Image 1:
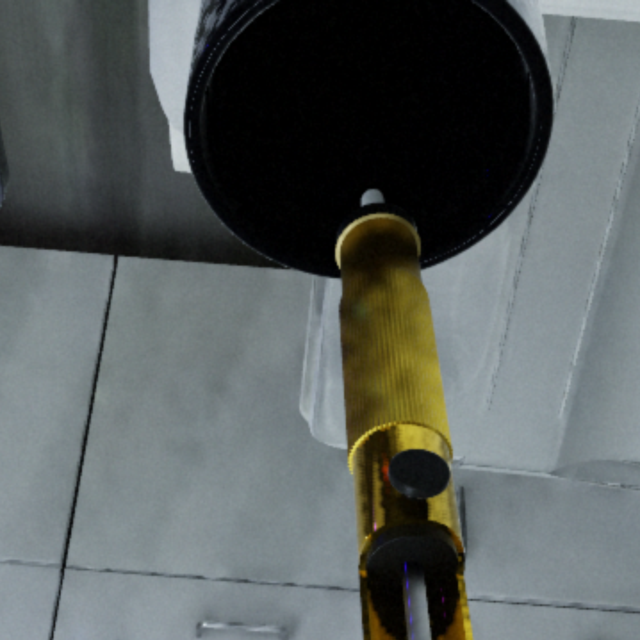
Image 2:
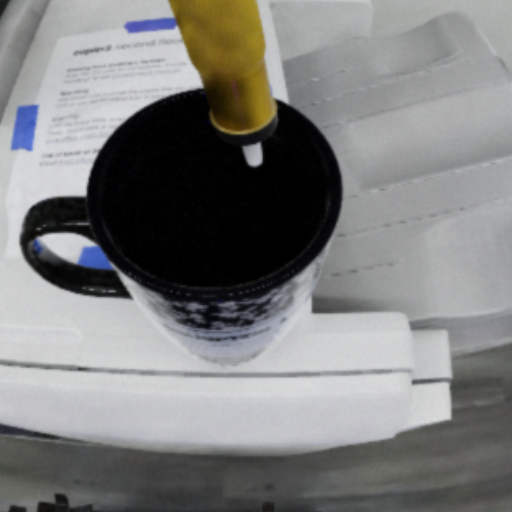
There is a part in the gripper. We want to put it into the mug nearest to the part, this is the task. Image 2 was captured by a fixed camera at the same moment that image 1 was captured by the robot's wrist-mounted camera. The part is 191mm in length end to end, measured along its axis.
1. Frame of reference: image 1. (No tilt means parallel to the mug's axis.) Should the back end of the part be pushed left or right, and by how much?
Left, 3.2°

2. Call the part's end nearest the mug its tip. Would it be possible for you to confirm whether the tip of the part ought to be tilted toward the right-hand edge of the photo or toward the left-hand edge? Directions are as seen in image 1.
It ought to be tilted toward the right-hand edge.

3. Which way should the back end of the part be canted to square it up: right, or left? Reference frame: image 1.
It should be canted left.

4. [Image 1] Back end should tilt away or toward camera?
away

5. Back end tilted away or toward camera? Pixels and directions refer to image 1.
toward

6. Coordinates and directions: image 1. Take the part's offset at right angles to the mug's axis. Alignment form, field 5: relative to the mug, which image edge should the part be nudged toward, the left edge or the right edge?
Left edge

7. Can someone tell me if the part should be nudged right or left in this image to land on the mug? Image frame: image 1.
It should be nudged left.

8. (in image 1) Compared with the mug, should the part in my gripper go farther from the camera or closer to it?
It should go closer to the camera.
